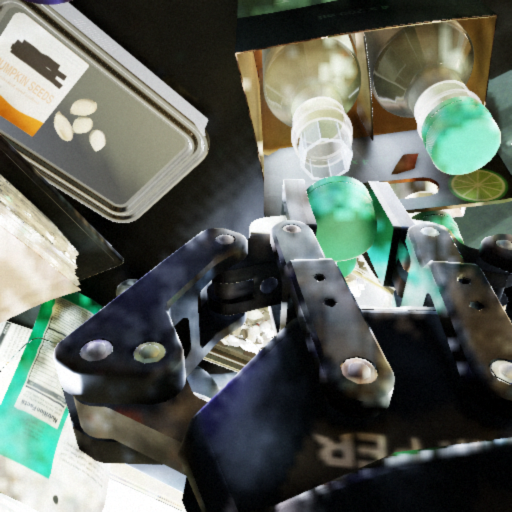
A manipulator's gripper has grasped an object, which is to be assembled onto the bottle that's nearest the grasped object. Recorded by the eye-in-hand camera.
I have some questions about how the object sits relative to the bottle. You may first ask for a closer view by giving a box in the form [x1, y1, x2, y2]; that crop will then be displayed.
[270, 110, 410, 250]
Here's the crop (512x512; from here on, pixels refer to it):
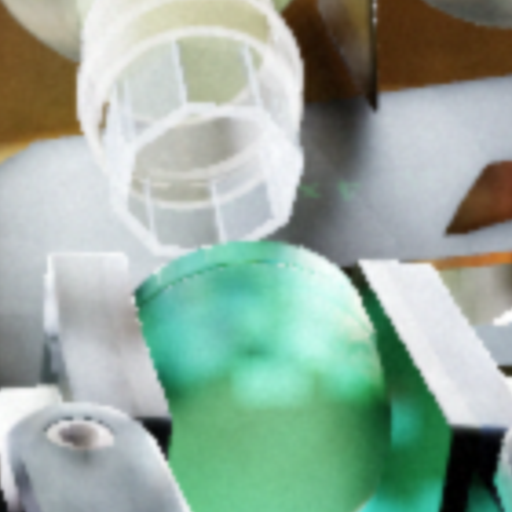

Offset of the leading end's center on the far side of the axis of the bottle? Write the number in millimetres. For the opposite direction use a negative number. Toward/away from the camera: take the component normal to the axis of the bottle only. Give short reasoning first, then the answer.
Leading end at (236,342), bottle at (206,184)
Gap along the axis ≈ 24.0 mm
Pushed straight on, it lands at (209,202)
Its miss has a component of 18.0 px farther from the camera
Scale that way ≈ 7.69 px/mm
Offset = 18.0 / 7.69 = 2.3 mm
Final answer: 2.3
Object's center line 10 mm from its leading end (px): (248,410)
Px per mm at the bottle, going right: 9.5
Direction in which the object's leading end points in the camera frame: [0.00, -0.72, 0.69]
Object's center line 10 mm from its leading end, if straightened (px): (248,409)
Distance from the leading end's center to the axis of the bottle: 2.3 mm
